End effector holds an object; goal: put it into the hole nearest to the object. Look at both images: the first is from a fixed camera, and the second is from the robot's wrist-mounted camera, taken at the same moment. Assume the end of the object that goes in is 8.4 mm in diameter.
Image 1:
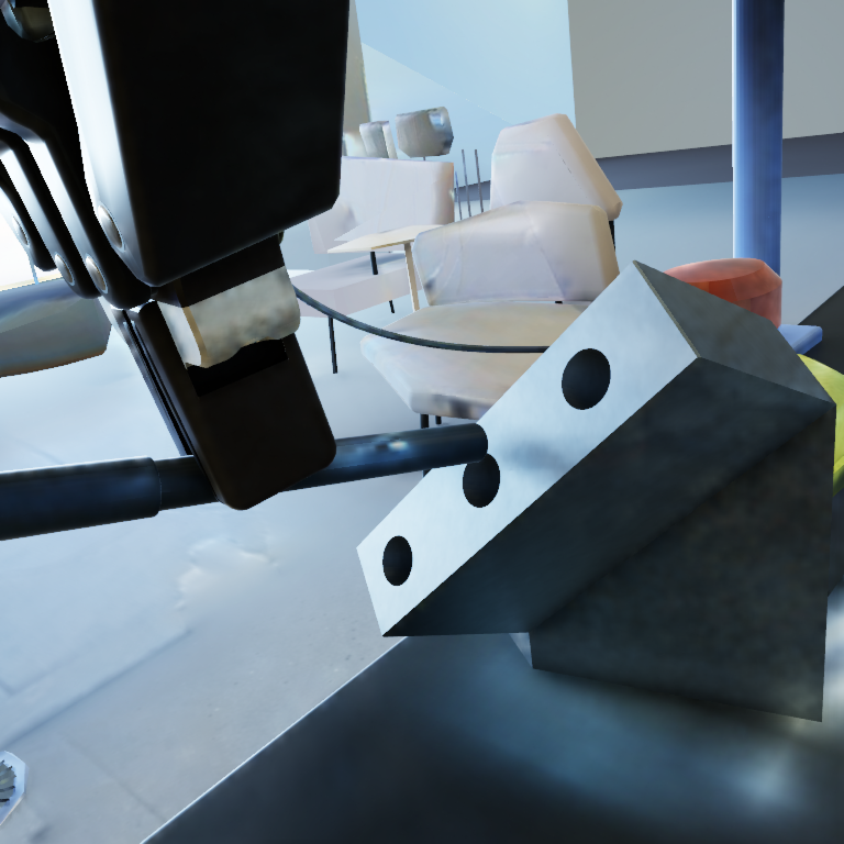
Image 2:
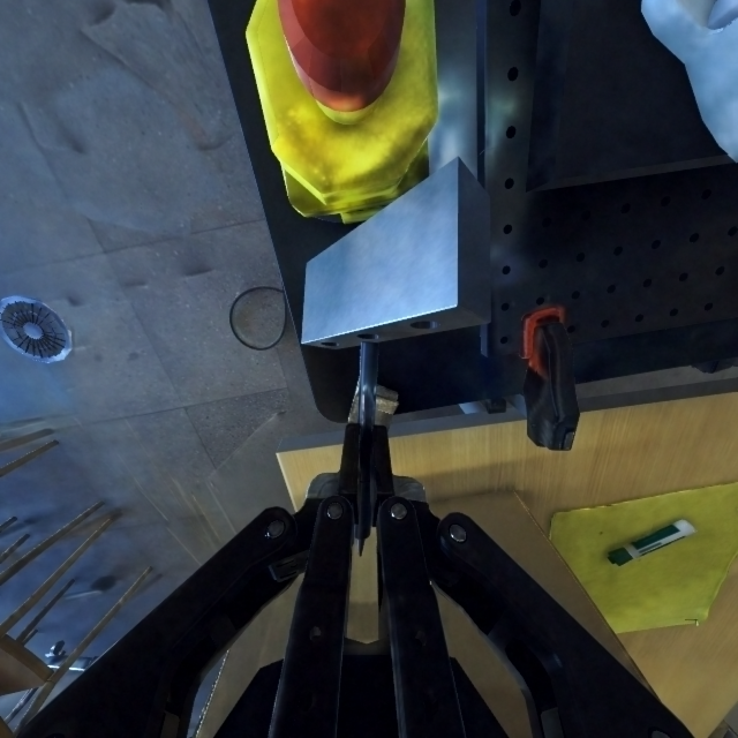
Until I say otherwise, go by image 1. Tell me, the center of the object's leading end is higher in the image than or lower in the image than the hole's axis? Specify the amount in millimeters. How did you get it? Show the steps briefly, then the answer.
Leading end at (476, 442), hole at (480, 479)
Gap along the axis ≈ 4.4 mm
Pushed straight in, it lands at (491, 444)
Its miss has a component of 36.3 px toward the top of the picture
Scale that way ≈ 4.64 px/mm
Offset = 36.3 / 4.64 = 7.8 mm
Answer: 7.8 mm higher

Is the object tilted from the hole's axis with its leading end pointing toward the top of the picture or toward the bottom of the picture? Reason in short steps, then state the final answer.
Leading end at (476, 442)
50 mm back along its center line: (255, 471)
If it were straight, that would be at (263, 405)
The difference has a component of 67.2 px toward the bottom of the picture
At about 5.77 px/mm, that's 67.2 / 5.77 = 11.6 mm
Its rear end leans asin(11.6 / 50) = 13° that way, so its leading end points toward the top of the picture
Answer: up

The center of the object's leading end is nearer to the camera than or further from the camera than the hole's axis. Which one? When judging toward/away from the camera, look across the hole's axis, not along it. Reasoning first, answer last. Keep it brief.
Image 1: leading end at (476, 442), hole at (480, 479)
Image 2: leading end at (370, 342), hole at (368, 336)
Let g be the gap along the axis, d the offset away from image 1's camera, and s the offset downward in image 1
s ≈ -7.8 mm
In image 1 it looks 2.0 mm out along the axis: 0.73 g + 0.68 d + 0.02 s = 2.0
In image 2 it looks 0.7 mm across the axis (right is positive): -0.99 d + 0.1 s = 0.7
Solving: g = 4.3 mm, d = -1.5 mm
Answer: nearer

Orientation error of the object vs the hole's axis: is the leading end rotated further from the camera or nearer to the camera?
nearer
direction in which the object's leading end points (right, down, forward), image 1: [0.81, -0.09, 0.58]
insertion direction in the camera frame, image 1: [0.78, 0.14, 0.61]
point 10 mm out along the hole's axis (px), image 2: (367, 356)
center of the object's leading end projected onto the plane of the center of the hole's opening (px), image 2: (370, 332)
